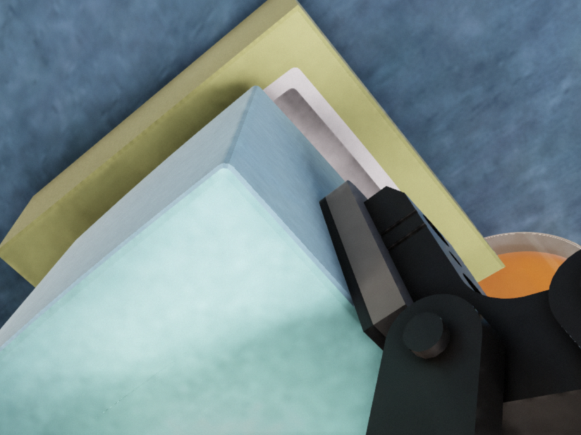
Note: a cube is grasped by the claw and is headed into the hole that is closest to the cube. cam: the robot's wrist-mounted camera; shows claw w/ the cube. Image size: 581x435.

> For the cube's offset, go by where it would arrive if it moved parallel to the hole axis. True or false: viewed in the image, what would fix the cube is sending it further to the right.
True
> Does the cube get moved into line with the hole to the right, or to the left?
right
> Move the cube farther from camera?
Yes
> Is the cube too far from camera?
No
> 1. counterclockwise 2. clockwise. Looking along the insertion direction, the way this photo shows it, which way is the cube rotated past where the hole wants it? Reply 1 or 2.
1
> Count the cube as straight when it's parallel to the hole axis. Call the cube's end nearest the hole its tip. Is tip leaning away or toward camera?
away
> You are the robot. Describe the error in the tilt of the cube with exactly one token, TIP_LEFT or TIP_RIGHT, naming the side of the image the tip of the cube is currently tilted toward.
TIP_RIGHT
